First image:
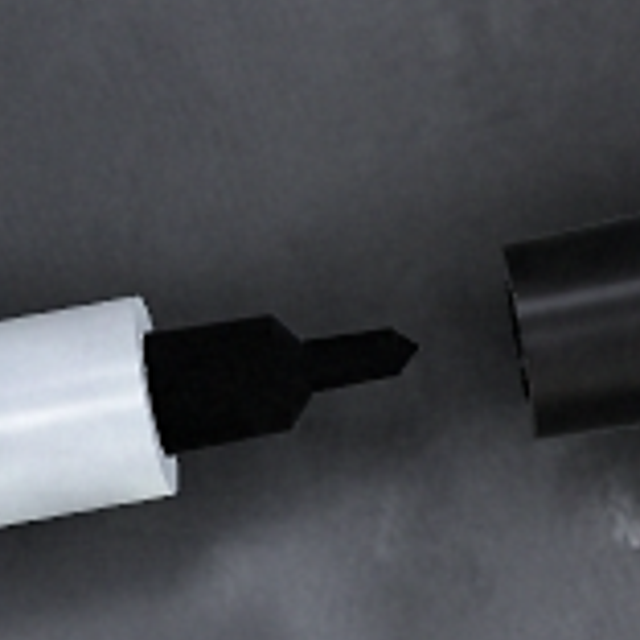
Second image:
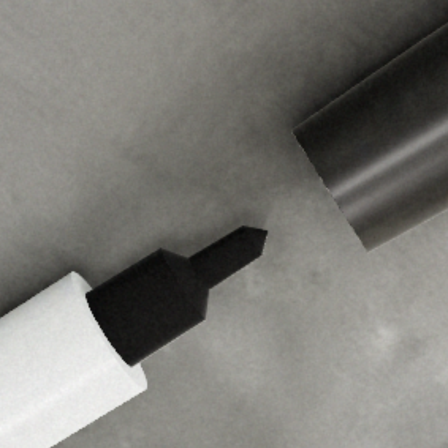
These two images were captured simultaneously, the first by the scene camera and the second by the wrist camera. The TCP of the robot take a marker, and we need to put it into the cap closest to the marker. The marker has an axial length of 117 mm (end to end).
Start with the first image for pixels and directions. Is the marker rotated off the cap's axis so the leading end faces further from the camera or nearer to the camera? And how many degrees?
Further, 1 degree
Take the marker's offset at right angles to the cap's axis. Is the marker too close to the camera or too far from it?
Too close
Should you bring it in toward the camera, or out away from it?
Out away from it
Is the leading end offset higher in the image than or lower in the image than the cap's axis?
Higher
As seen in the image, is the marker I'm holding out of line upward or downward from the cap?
upward
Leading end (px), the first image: (420, 346)
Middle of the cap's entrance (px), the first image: (518, 342)
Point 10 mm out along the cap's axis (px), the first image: (395, 365)
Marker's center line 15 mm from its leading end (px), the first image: (232, 381)
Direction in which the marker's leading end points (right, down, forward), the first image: [0.98, -0.18, 0.11]
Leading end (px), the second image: (268, 230)
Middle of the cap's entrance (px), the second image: (329, 191)
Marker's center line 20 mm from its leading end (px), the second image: (116, 325)
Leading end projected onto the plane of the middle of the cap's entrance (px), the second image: (329, 192)
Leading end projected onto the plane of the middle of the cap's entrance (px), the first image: (516, 329)
